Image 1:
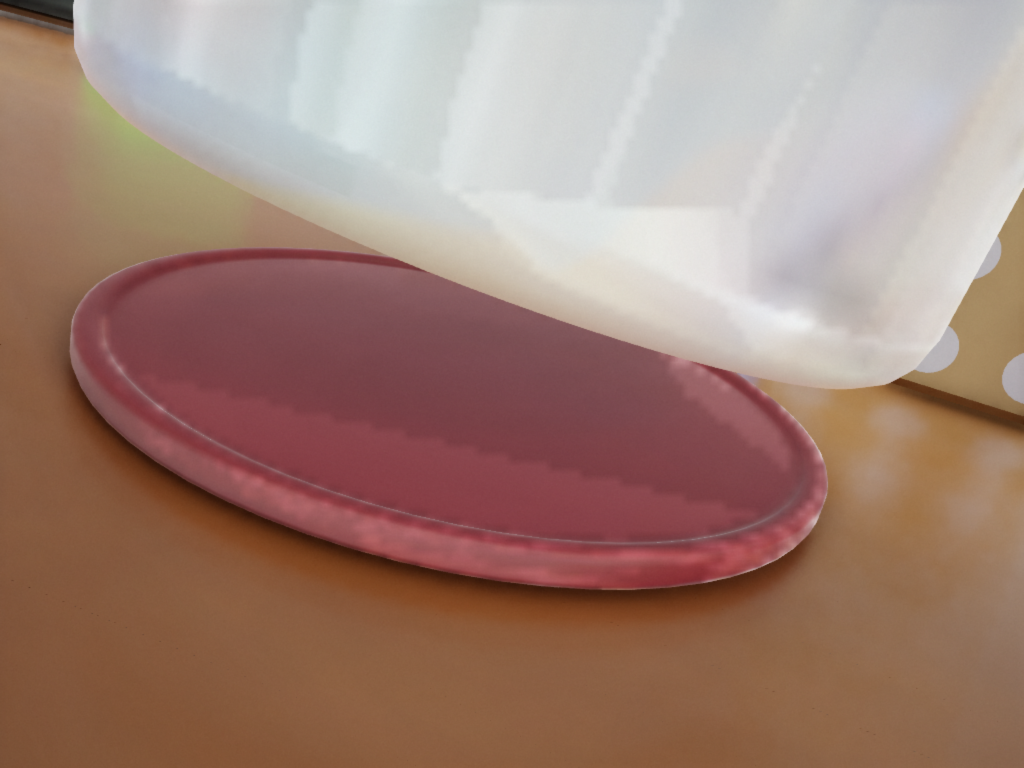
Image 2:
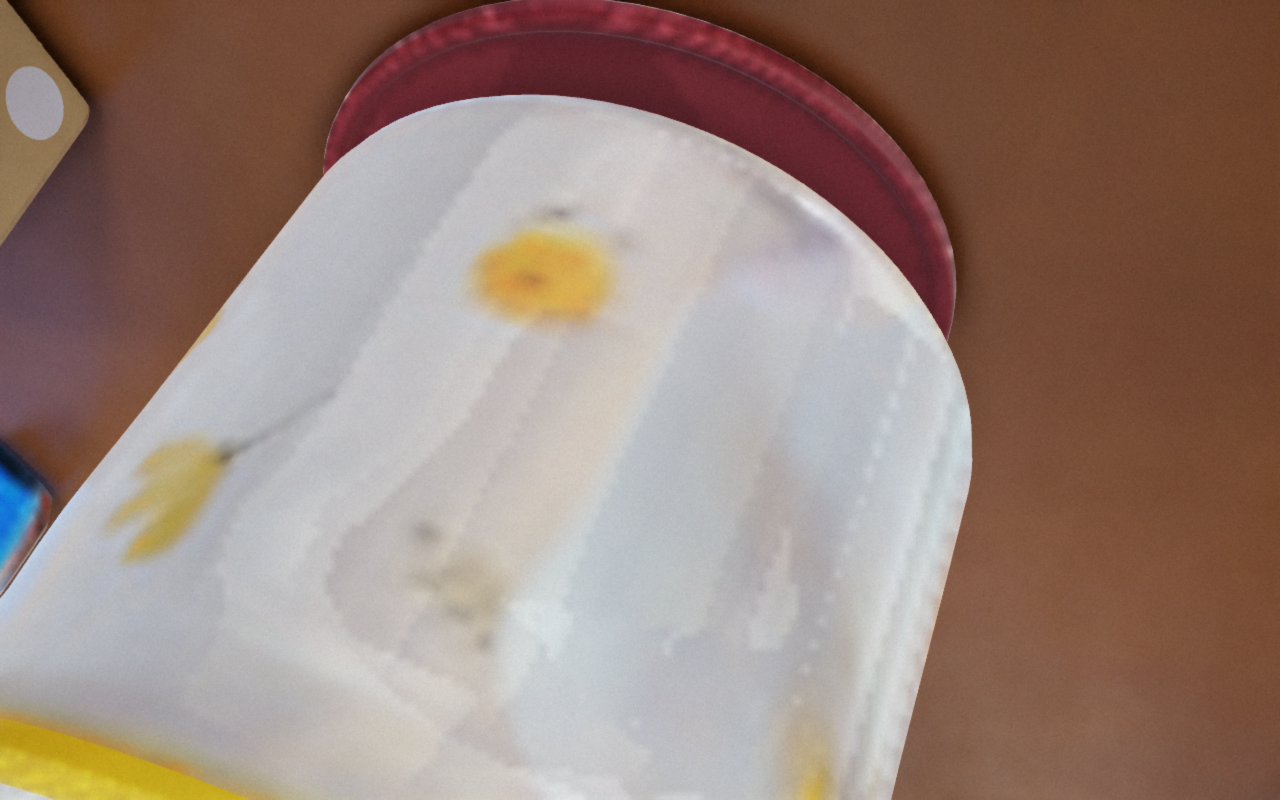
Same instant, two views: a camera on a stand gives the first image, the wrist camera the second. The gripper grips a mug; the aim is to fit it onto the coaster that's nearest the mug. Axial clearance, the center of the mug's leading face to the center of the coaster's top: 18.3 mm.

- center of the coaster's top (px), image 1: (471, 353)
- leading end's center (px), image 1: (507, 221)
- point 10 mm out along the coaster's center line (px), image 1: (489, 277)
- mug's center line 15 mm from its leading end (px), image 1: (556, 87)
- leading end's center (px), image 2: (630, 368)
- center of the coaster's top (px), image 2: (627, 278)
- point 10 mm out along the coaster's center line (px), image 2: (608, 333)
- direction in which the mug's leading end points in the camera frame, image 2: [0.34, -0.72, 0.61]
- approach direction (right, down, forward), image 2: [0.24, -0.79, 0.56]
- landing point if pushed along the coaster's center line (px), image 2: (663, 264)
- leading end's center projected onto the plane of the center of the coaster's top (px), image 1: (471, 372)

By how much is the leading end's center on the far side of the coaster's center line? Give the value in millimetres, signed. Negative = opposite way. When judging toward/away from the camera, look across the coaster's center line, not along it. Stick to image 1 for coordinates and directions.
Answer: -7

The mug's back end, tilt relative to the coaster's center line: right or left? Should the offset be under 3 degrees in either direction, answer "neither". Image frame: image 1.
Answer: right

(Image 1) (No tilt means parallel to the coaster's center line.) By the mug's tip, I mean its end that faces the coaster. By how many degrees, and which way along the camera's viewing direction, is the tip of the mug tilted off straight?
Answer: 2° toward the camera
